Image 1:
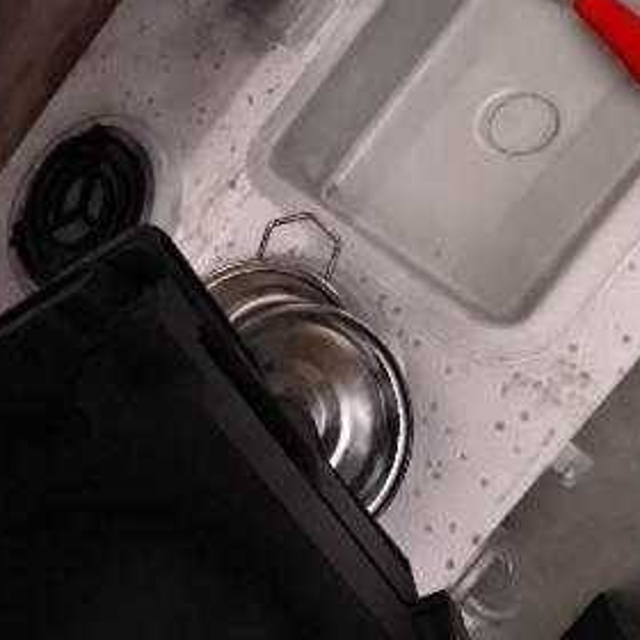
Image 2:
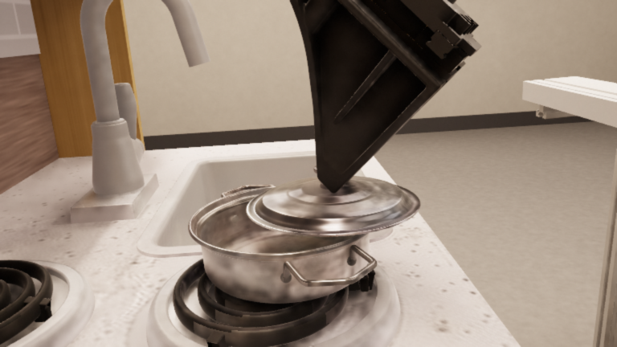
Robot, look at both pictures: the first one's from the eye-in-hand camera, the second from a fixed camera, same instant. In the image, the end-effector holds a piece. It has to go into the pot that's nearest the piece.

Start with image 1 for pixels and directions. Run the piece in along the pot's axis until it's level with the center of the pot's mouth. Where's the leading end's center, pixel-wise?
(293, 418)
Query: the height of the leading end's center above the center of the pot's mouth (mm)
3.2
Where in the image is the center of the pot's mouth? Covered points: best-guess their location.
(248, 375)
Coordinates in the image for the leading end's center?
(290, 418)
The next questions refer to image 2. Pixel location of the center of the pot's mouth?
(284, 213)
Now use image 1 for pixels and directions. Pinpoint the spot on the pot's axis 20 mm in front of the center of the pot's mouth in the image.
(225, 371)
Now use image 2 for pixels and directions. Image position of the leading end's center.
(332, 204)
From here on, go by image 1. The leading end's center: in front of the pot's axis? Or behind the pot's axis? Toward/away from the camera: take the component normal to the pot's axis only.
In front
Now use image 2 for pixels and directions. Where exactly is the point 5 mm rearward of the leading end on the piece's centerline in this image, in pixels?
(332, 195)
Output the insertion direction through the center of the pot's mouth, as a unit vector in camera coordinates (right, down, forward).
[0.05, 0.96, 0.28]
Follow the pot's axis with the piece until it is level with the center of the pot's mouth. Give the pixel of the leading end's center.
(332, 209)
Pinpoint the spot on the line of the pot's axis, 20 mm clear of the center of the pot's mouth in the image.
(281, 177)
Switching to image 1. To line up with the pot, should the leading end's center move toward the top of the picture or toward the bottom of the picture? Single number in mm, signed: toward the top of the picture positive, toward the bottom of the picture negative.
14.9
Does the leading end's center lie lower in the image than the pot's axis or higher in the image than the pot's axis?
Lower
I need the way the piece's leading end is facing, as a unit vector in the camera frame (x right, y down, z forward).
[0.39, 0.25, 0.88]
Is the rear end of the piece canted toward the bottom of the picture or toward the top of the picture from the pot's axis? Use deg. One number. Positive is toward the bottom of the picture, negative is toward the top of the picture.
-1
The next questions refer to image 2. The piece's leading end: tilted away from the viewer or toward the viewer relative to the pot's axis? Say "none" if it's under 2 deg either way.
none
